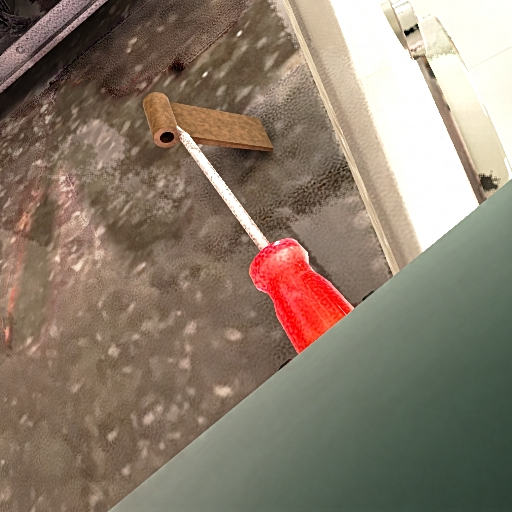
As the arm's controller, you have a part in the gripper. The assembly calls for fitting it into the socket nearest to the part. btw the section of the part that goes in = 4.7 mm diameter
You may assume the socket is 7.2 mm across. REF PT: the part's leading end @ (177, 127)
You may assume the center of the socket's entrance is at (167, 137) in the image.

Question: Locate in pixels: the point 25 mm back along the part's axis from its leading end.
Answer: (199, 157)
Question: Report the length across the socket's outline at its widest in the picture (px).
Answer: 14 px
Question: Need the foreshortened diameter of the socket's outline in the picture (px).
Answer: 11 px
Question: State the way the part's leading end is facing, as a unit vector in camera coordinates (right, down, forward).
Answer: [-0.50, -0.71, 0.51]
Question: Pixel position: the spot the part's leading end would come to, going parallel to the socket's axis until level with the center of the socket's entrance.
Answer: (176, 125)
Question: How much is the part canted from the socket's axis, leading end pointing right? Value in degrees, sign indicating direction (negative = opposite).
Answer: -12
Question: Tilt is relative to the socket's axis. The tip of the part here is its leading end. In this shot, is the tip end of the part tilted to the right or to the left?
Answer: It's tilted to the left.
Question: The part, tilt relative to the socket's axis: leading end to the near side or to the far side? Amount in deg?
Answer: far side, 3°
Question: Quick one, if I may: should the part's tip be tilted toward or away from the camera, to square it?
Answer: Toward
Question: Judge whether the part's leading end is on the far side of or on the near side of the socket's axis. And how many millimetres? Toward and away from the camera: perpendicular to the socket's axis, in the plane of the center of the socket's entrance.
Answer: near side, 6 mm
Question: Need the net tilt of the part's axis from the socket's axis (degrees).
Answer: 12°
